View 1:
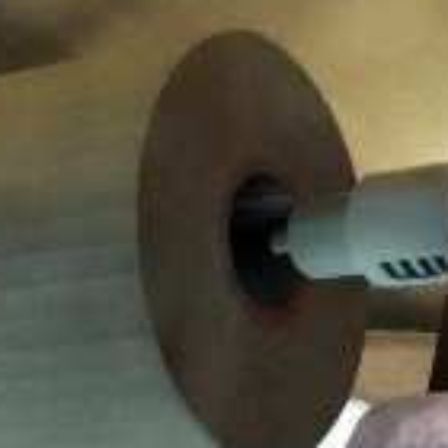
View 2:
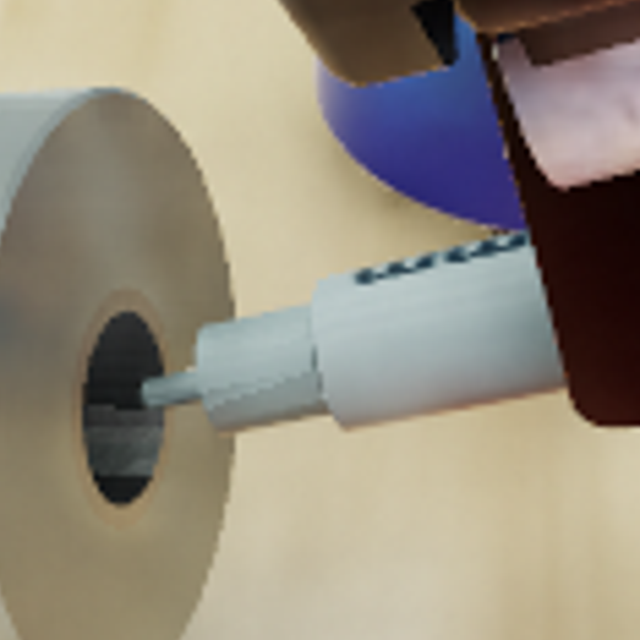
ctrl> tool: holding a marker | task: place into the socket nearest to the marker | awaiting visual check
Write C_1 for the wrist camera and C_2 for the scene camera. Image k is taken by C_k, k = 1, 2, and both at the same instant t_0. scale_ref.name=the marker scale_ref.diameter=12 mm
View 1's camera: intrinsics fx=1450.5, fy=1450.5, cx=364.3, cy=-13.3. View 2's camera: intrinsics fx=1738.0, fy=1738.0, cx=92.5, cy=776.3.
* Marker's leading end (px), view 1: (271, 242)
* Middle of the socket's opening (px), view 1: (267, 241)
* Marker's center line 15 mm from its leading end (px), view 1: (372, 230)
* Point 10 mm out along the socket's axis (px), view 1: (343, 230)
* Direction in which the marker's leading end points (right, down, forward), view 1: [-0.75, 0.20, 0.63]
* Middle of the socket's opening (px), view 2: (126, 409)
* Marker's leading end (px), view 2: (140, 397)
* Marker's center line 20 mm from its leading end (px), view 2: (377, 346)
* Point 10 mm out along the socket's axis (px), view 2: (238, 413)
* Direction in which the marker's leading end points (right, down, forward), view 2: [-0.90, 0.10, 0.41]
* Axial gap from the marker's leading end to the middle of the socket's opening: 1.2 mm
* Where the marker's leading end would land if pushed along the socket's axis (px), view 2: (126, 396)
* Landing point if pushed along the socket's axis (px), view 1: (262, 244)
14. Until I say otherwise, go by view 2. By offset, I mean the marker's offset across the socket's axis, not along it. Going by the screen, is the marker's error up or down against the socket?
The error is up on the screen.
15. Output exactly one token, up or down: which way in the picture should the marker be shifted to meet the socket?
down
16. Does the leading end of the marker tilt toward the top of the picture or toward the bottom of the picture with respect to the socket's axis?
Down
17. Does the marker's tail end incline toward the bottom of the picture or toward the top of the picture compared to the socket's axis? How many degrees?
Up, 13°
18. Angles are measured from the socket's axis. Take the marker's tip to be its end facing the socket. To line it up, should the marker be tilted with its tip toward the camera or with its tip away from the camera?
Tilt it 4° with its tip away from the camera.
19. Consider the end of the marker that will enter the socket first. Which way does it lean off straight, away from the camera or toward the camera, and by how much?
Toward the camera, 4°
